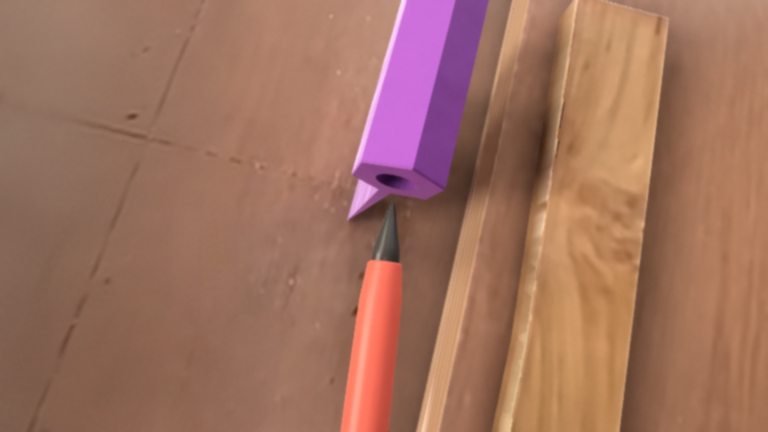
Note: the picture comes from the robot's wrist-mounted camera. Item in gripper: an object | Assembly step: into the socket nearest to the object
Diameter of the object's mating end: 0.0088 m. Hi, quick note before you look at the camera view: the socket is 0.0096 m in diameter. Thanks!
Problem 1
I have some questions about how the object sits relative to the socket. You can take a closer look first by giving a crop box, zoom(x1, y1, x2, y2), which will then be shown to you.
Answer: zoom(270, 150, 540, 420)
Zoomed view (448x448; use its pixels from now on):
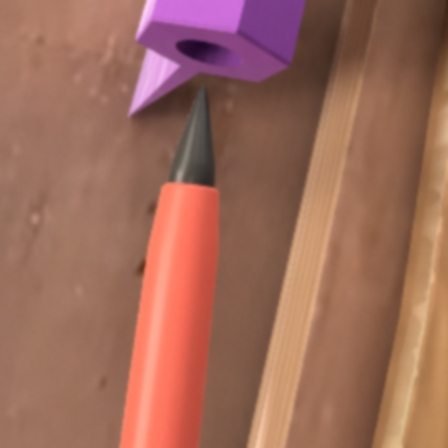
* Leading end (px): x=203, y=84
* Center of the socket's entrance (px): x=209, y=54
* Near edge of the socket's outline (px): x=212, y=43
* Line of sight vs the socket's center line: 72.7°
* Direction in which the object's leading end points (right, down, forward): [0.12, -0.97, 0.22]
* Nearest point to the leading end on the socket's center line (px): x=200, y=88
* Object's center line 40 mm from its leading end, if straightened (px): x=121, y=400
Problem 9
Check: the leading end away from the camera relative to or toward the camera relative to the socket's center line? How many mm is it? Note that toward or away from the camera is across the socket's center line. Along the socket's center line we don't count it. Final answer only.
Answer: Toward, 2 mm
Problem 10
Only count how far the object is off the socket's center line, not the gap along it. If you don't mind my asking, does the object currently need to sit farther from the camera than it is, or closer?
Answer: farther
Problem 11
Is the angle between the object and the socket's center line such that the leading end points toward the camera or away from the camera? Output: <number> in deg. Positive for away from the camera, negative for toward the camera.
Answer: 0.6
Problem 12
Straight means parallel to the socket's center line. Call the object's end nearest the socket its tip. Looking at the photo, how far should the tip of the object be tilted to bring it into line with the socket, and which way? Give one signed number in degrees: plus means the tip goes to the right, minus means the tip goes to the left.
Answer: 7.4°
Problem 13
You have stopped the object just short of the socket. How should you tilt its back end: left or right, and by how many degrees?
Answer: Left, 7.4°
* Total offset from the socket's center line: 3 mm
